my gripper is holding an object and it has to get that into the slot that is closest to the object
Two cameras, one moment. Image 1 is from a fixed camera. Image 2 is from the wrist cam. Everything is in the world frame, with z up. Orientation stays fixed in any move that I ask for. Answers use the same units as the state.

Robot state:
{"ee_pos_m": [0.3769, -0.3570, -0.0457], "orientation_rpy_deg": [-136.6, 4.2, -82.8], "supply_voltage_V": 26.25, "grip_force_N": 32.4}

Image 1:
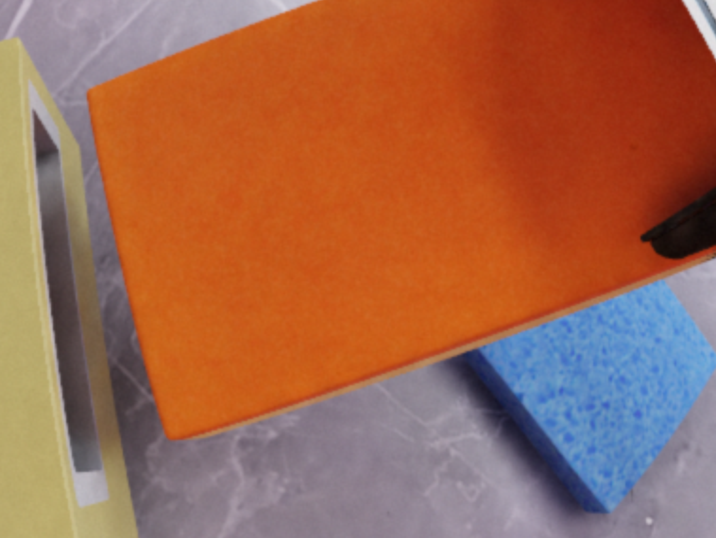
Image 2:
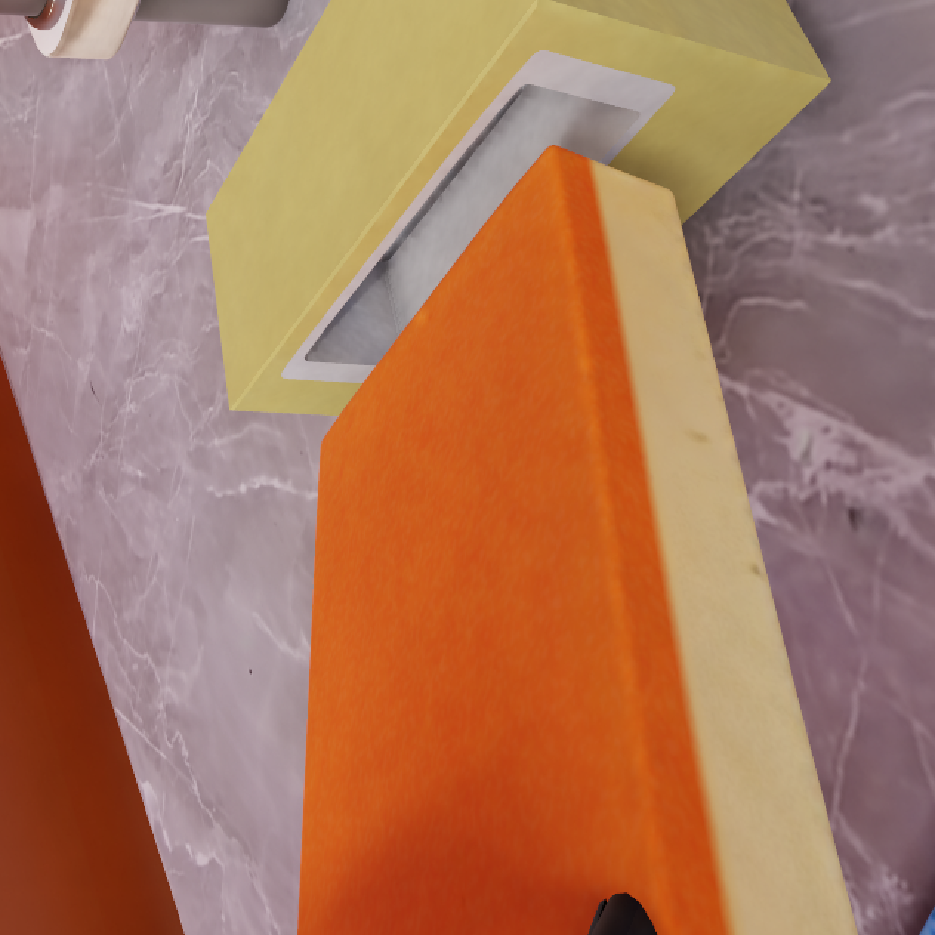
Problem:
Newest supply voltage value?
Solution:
26.25 V
